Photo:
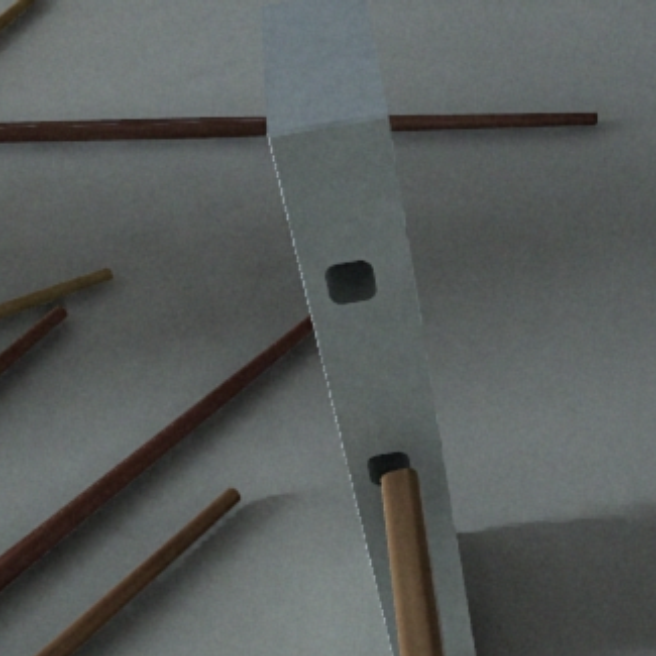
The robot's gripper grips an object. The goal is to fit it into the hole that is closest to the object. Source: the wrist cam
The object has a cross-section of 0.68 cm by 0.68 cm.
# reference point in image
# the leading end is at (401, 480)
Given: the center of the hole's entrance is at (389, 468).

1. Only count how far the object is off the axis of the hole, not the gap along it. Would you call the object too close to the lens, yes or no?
Yes

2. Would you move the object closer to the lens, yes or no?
No

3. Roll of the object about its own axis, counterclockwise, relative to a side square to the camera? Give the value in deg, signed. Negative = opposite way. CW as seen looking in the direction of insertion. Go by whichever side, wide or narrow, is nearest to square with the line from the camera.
9.3

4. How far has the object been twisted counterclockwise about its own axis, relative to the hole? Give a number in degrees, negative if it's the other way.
6.4

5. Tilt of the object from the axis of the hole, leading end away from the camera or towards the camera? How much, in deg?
towards, 0.4°
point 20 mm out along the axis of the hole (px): (400, 546)
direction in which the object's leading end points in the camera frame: [-0.12, -0.70, 0.71]
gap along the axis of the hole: 7.1 mm
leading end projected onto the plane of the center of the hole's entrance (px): (397, 454)
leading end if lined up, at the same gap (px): (393, 495)
